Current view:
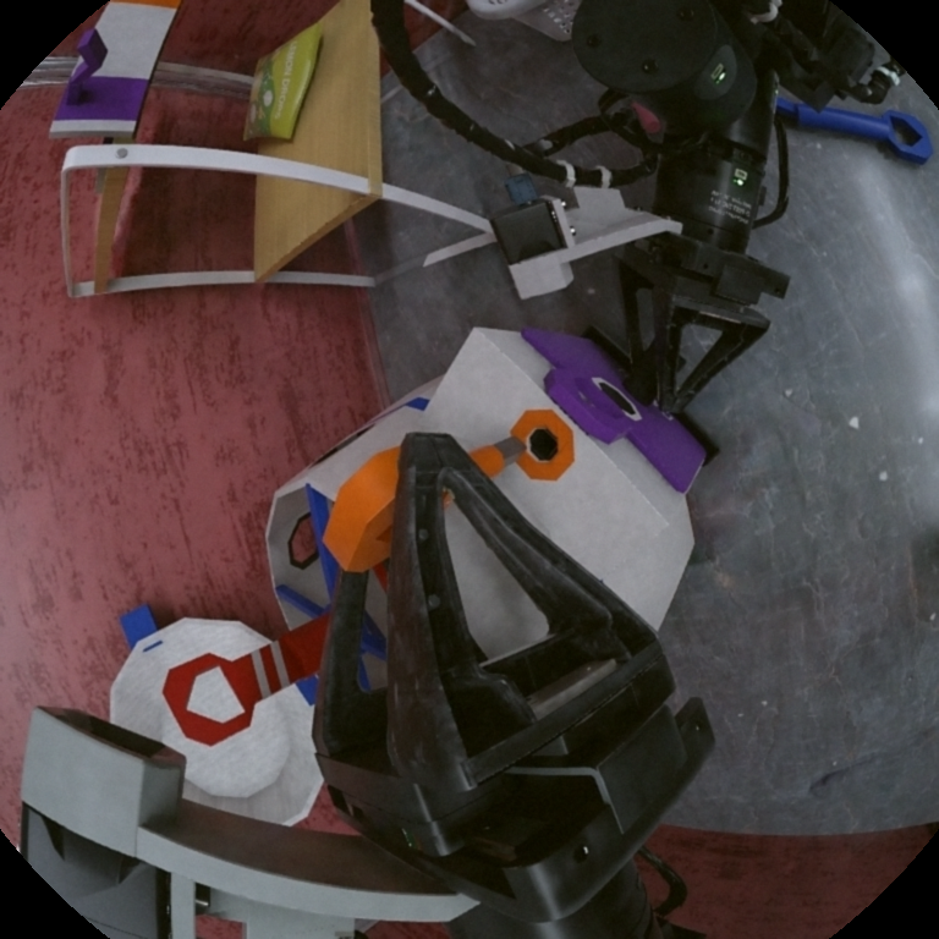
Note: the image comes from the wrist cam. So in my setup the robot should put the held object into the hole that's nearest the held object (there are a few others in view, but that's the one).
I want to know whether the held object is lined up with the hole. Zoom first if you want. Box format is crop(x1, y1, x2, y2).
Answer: crop(470, 370, 600, 500)
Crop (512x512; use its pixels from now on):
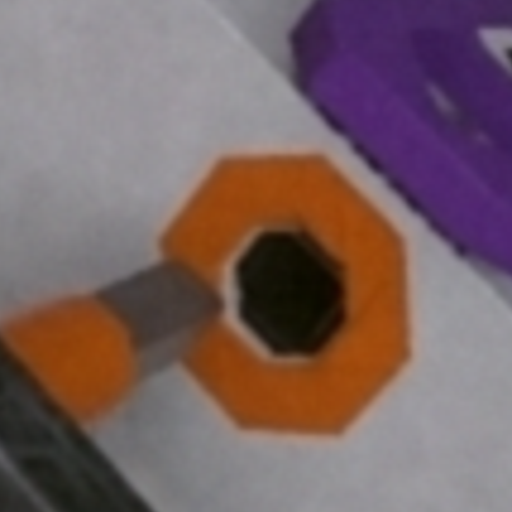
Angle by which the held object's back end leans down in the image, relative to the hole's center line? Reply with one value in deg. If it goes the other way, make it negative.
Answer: 5
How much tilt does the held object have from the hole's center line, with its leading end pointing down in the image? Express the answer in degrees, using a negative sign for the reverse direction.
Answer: -5
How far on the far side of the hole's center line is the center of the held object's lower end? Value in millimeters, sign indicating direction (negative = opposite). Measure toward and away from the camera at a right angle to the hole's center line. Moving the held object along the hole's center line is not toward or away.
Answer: 3
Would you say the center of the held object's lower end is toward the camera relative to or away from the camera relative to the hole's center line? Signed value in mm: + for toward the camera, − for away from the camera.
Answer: -3
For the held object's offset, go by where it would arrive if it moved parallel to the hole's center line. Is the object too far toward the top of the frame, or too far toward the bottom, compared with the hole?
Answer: Too far toward the top
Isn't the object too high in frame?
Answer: Yes
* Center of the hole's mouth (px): (280, 296)
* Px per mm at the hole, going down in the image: 8.8
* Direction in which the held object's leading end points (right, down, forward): [0.60, -0.29, 0.75]
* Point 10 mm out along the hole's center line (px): (237, 310)
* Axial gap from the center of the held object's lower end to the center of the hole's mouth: 13 mm
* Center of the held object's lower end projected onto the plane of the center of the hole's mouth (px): (252, 281)
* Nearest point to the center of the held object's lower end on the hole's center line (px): (224, 315)
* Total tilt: 5 degrees
